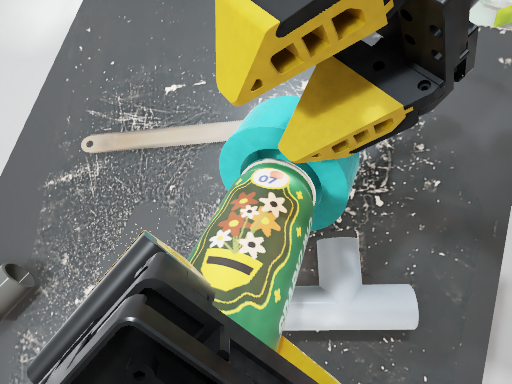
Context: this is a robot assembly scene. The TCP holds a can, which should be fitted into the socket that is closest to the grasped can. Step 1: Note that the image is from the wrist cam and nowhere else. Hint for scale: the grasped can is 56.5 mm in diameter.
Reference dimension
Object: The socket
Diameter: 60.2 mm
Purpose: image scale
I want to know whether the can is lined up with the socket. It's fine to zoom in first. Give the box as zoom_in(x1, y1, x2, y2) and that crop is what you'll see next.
zoom_in(140, 50, 430, 340)
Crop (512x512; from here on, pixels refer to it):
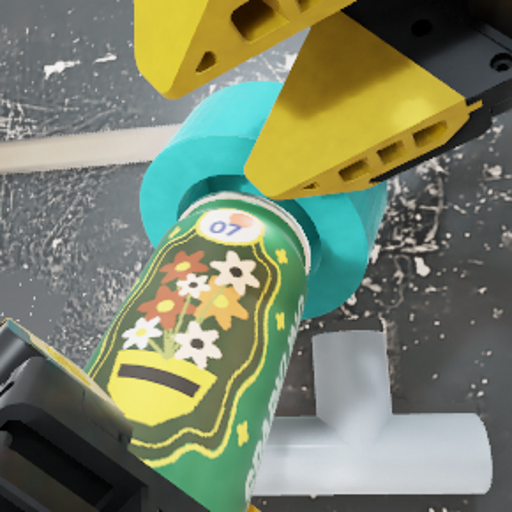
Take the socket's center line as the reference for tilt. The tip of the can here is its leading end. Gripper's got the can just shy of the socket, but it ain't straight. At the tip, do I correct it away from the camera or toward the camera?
Toward
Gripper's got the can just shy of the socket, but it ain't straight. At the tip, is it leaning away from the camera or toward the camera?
Away
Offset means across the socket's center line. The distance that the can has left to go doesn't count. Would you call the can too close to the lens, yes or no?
Yes
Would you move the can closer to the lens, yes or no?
No
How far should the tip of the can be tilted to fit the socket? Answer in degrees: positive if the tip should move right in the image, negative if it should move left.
+3°
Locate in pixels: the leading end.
[242, 249]
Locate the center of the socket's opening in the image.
[246, 237]
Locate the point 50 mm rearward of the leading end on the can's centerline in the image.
[202, 342]
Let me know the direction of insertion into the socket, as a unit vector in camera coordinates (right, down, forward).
[0.38, -0.64, 0.66]
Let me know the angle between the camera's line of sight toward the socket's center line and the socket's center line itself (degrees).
46°
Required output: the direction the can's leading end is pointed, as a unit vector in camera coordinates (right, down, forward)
[0.30, -0.60, 0.74]
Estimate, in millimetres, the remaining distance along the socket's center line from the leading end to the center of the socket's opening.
9.7 mm
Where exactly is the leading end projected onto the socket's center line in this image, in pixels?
[238, 253]
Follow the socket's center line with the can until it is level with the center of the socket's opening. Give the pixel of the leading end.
[250, 233]
